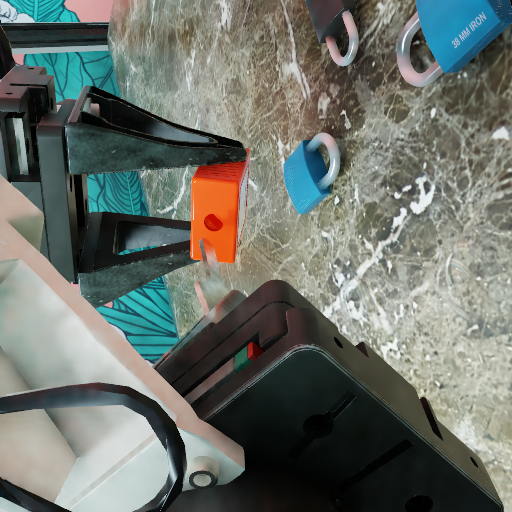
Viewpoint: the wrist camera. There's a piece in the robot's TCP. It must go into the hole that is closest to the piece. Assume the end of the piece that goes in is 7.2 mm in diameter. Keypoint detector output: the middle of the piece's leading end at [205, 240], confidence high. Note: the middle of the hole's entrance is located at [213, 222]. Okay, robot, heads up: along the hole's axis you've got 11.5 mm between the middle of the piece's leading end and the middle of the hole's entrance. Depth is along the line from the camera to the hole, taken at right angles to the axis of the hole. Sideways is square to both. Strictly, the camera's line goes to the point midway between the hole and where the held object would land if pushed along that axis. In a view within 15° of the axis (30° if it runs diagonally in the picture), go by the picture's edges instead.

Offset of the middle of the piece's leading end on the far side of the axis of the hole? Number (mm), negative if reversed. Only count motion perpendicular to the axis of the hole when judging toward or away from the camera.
3.4
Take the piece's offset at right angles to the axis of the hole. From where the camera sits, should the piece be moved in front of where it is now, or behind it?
in front
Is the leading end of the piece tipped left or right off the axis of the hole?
Left
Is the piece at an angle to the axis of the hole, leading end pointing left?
Yes
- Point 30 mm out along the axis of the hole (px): [201, 255]
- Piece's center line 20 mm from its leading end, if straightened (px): [196, 264]
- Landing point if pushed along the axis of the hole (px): [210, 228]
